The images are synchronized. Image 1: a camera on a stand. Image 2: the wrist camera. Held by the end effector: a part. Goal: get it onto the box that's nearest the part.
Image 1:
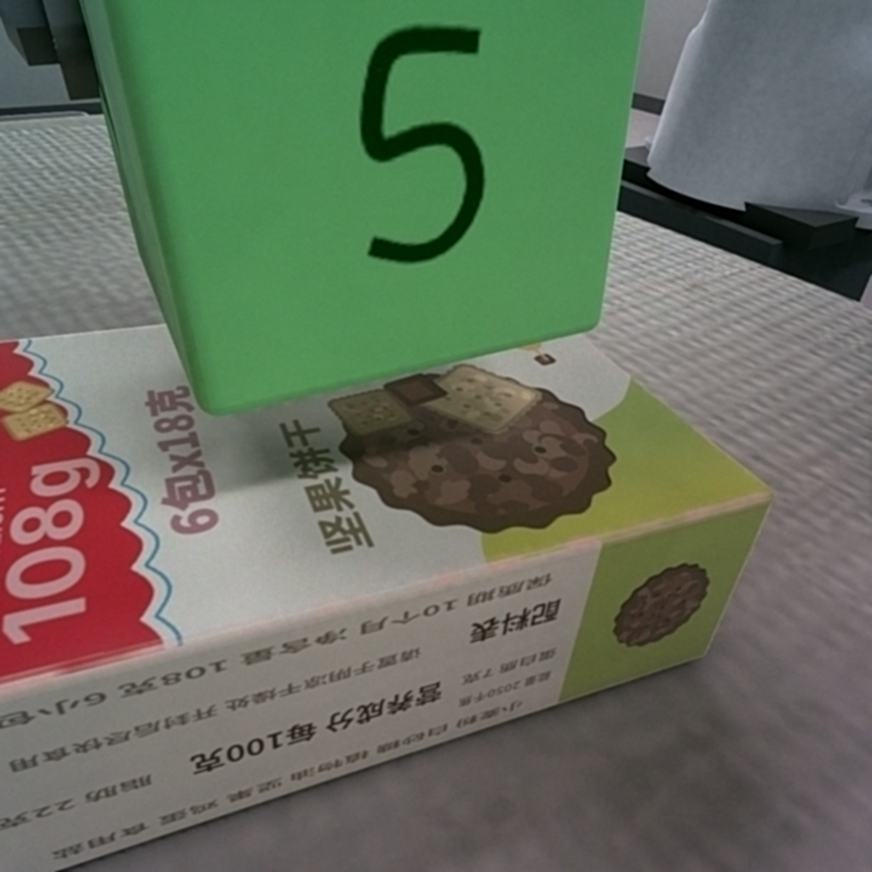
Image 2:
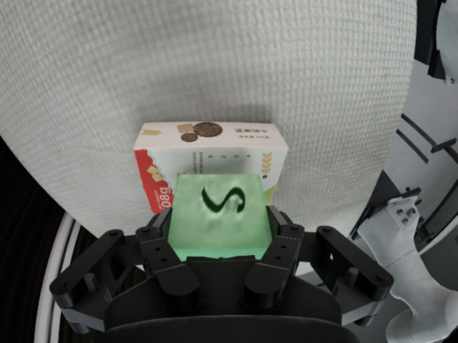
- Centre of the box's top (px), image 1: (333,412)
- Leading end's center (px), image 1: (351,293)
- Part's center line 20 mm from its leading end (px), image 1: (343,192)
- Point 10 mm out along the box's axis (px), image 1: (333,370)
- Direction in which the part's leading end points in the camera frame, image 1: [0.00, 0.81, 0.59]
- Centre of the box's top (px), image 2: (212,185)
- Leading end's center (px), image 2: (219,199)
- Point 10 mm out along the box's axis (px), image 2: (212,192)
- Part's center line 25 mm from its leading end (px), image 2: (220,220)
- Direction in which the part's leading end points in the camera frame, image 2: [-0.04, -0.68, 0.74]
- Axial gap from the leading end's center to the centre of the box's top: 23.6 mm
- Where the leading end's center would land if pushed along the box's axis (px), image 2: (217,181)
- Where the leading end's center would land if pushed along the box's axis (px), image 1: (350,394)
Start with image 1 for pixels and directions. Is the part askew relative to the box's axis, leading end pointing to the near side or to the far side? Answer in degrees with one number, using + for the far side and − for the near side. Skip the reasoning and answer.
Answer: 1.0
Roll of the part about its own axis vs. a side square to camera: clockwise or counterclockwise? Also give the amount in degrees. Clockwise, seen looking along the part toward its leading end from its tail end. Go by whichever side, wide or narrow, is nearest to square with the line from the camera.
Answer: 16.8° counterclockwise
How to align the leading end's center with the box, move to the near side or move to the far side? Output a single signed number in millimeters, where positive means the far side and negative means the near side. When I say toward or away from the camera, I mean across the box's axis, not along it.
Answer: -7.1
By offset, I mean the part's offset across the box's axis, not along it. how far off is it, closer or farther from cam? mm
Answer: farther, 7.1 mm
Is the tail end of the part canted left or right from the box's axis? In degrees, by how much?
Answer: 4.6° left
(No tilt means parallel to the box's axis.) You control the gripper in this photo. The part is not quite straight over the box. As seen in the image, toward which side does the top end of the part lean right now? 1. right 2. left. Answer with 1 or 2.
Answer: 2
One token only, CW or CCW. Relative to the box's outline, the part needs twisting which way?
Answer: CW
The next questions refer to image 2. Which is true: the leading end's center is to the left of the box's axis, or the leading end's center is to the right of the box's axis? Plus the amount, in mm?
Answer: 6.0 mm right
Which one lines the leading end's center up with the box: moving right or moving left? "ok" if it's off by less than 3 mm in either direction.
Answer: Left
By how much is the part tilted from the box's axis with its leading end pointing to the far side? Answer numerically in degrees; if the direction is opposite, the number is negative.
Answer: 0.8
